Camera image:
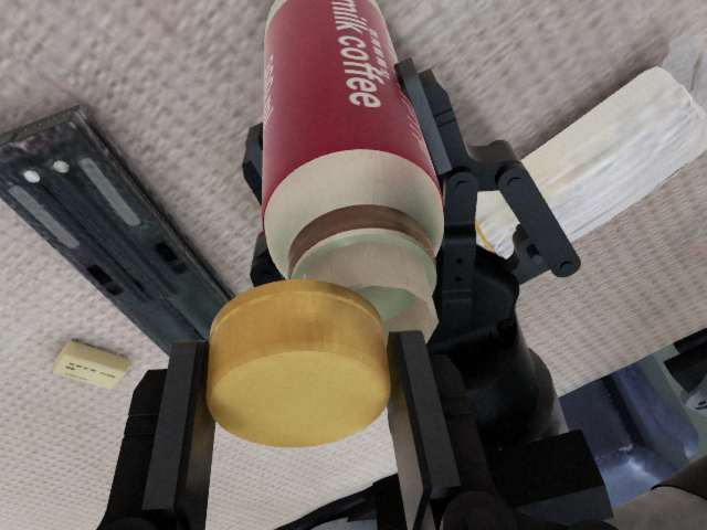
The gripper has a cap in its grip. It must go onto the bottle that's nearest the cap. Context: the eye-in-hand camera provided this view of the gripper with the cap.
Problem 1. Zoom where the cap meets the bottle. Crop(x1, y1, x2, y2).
crop(100, 90, 540, 530)
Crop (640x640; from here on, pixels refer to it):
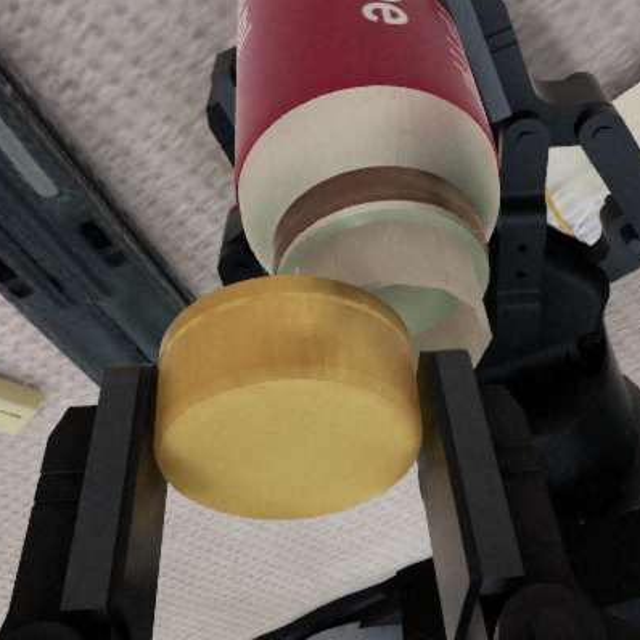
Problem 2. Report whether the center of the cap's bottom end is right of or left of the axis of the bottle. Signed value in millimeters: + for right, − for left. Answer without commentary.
-17.4
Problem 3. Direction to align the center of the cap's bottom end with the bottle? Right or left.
right
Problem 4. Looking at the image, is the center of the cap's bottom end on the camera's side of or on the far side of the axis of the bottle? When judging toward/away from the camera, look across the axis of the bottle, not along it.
camera's side
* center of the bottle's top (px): [392, 346]
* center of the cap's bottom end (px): [287, 359]
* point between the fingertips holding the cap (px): [292, 421]
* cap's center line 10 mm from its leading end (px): [289, 412]
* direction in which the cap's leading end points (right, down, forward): [-0.09, -0.71, 0.70]
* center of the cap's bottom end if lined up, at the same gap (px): [395, 366]
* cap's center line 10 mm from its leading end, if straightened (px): [289, 412]
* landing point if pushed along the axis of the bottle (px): [286, 338]
